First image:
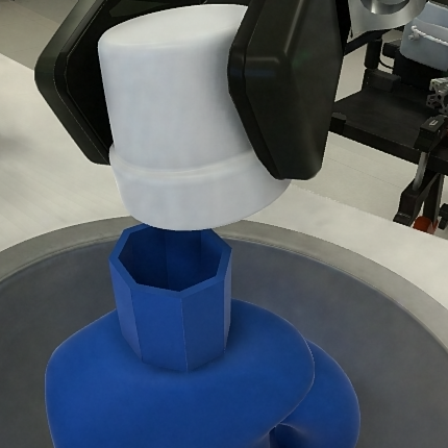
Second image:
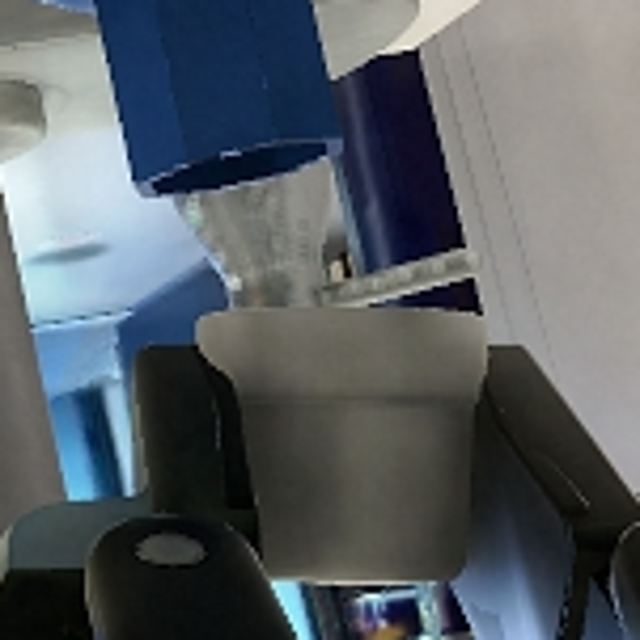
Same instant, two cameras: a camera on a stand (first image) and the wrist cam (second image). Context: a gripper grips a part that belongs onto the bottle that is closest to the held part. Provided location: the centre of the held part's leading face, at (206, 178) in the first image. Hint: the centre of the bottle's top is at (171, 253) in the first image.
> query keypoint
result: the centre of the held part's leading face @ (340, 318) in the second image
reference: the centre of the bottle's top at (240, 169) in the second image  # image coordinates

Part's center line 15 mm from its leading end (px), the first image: (187, 80)
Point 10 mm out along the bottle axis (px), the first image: (169, 202)
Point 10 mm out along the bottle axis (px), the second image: (265, 276)
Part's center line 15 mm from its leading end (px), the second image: (340, 486)
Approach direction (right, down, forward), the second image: [-0.21, -0.97, 0.11]
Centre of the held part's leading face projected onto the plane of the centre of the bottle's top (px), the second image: (302, 154)
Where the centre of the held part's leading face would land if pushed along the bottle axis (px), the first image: (205, 259)

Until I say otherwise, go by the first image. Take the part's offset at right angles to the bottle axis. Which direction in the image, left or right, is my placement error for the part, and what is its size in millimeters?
Right, 5.5 mm

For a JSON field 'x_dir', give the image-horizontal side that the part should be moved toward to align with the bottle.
left

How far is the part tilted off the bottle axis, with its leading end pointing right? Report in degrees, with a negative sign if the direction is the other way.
12.8

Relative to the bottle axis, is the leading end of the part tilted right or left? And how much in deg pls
12.8° right

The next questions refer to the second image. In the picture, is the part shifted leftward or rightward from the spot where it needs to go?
It's shifted rightward.

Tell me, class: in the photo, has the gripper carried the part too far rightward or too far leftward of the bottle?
It has carried it too far rightward.
